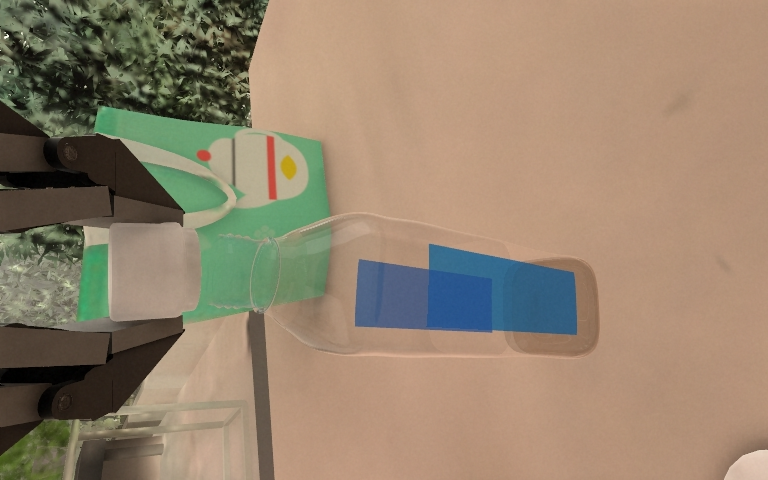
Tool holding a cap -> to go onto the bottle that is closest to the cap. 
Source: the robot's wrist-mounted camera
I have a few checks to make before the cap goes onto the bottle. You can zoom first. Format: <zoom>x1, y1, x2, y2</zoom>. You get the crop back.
<zoom>80, 190, 260, 370</zoom>
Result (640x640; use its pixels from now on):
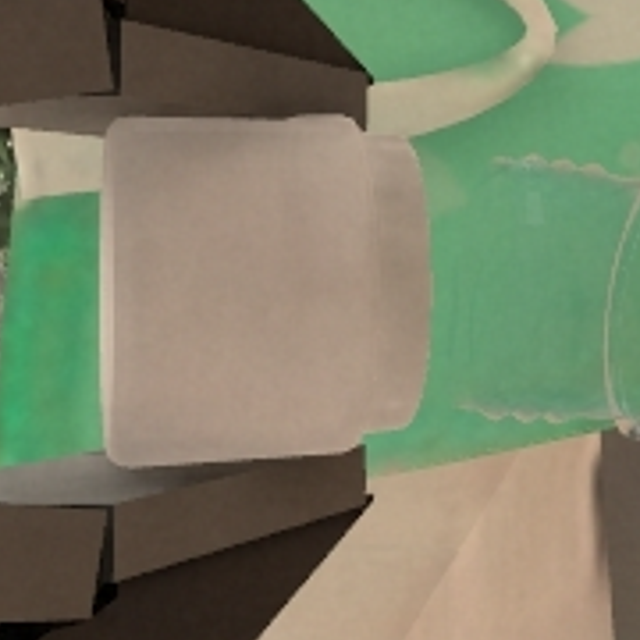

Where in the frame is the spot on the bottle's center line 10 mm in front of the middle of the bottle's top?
[392, 271]

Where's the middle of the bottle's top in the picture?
[498, 283]

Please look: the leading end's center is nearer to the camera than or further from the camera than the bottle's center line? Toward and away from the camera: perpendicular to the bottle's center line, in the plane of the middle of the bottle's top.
further

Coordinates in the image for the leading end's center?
[400, 280]

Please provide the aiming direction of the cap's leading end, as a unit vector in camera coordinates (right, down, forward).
[0.82, 0.00, 0.57]

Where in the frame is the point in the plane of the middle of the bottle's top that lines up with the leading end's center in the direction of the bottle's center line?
[491, 290]

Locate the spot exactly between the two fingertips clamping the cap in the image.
[237, 290]

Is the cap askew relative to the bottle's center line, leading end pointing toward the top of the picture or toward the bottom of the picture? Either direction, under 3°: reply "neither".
up

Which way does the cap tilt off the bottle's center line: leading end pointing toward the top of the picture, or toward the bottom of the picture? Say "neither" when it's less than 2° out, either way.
up

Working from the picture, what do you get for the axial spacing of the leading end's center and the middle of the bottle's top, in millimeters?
8.6
